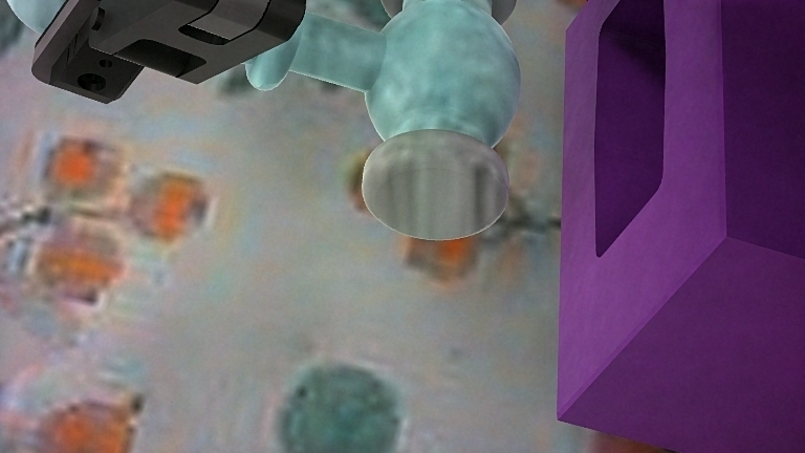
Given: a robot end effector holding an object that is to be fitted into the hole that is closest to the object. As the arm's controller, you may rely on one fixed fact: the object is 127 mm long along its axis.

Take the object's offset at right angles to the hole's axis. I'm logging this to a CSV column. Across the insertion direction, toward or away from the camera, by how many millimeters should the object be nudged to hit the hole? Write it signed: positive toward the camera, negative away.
10
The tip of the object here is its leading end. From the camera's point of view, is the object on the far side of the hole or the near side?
The far side
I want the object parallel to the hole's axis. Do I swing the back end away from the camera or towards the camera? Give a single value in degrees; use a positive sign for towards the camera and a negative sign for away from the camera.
-0.1
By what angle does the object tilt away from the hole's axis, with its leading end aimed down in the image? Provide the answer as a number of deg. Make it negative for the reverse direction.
0.1
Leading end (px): (513, 105)
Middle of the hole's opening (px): (629, 101)
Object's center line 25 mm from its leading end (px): (417, 76)
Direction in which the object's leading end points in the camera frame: [0.92, 0.26, 0.28]
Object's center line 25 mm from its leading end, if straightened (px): (417, 76)
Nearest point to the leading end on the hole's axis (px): (535, 73)
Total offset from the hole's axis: 13 mm
